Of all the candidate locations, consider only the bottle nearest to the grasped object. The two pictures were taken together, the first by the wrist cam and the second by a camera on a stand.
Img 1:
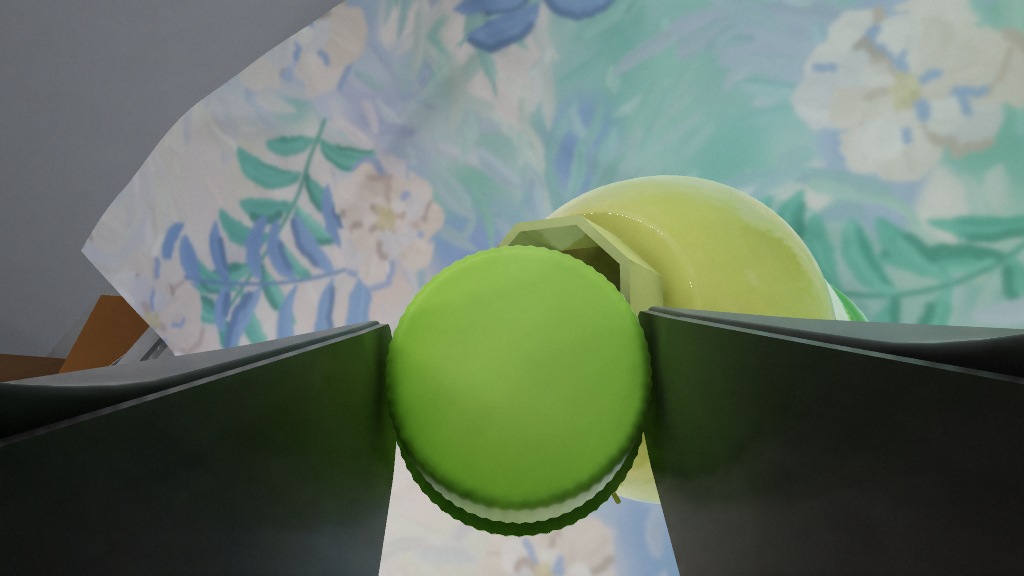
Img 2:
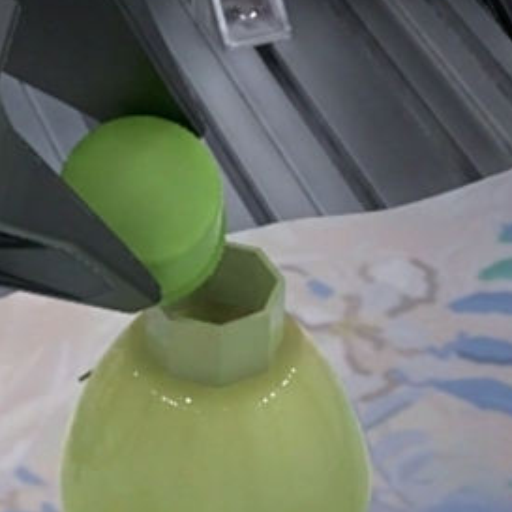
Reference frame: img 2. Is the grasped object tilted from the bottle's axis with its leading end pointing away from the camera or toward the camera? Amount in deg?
Away, 28°

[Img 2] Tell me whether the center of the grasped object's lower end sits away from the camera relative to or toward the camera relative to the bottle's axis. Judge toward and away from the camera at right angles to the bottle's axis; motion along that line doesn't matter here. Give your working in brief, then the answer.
Img 2: leading end at [139, 227], bottle at [214, 283]
Img 1: leading end at [519, 405], bottle at [548, 302]
Let g be the gap along the axis, d the offset away from img 2's camera, and s the offset to the right in img 2
s ≈ -14.3 mm
In img 2 it looks 10.5 mm out along the axis: 0.74 g + 0.67 d + 0.02 s = 10.5
In img 1 it looks 14.0 mm across the axis (down is positive): 0.63 d - 0.78 s = 14.0
Solving: g = 10.5 mm, d = 4.5 mm
=> Away

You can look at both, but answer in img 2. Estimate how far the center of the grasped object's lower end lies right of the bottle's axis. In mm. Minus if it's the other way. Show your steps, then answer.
Leading end at [139, 227], bottle at [214, 283]
Gap along the axis ≈ 10.5 mm
Pushed straight on, it lands at [140, 268]
Its miss has a component of 74.7 px left
Scale that way ≈ 5.21 px/mm
Offset = 74.7 / 5.21 = 14.3 mm
=> -14.3
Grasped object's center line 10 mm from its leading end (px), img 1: [519, 388]
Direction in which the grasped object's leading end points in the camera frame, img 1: [0.01, 0.33, 0.94]
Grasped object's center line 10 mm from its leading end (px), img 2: [138, 207]
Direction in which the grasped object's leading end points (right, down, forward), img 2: [0.08, 0.29, 0.95]
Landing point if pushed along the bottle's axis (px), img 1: [552, 406]

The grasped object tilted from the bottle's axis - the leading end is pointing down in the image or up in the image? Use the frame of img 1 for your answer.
Down

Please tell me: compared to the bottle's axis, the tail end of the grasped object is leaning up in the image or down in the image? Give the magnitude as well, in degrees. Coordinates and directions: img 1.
Up, 15°

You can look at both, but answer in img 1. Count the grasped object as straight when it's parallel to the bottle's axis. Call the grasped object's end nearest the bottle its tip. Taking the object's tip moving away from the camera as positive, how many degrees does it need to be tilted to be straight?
-24°

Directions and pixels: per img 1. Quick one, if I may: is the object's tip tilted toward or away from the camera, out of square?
Away
